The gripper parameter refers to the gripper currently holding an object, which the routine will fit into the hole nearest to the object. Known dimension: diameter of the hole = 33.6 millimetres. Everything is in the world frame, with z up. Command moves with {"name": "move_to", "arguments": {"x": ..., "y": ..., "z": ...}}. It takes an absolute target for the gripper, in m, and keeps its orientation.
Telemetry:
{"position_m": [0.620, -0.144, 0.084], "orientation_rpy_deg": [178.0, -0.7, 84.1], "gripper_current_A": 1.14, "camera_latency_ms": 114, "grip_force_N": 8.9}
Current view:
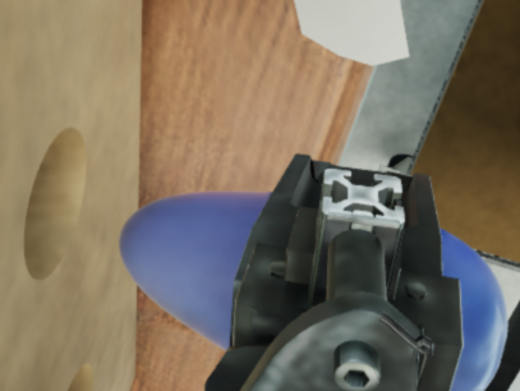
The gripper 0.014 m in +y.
{"name": "move_to", "arguments": {"x": 0.620, "y": -0.130, "z": 0.084}}

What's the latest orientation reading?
[178.0, -0.7, 84.1]
